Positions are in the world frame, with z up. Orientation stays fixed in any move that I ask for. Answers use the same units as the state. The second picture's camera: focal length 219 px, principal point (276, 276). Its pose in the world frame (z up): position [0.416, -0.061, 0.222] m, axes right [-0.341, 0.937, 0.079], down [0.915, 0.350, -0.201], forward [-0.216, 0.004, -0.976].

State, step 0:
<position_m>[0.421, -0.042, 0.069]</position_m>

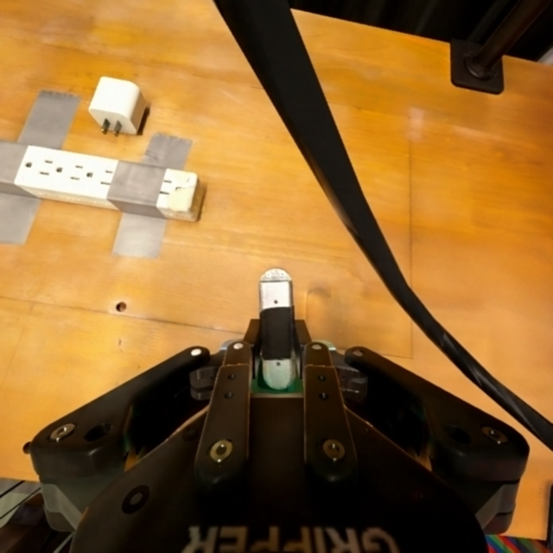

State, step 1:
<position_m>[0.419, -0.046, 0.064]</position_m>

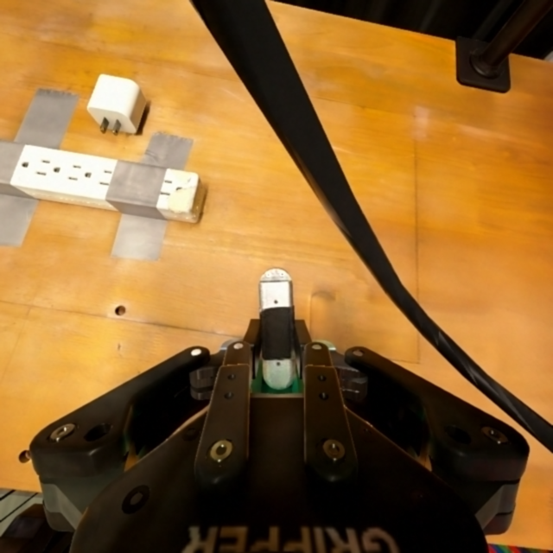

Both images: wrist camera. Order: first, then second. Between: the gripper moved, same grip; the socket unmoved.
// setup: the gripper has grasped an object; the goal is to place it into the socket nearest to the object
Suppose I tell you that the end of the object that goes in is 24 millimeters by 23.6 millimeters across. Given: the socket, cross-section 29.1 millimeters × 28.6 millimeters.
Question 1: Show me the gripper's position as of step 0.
[0.421, -0.042, 0.069]
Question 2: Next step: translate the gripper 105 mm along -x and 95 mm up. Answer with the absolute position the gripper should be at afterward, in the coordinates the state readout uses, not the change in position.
[0.314, -0.046, 0.159]
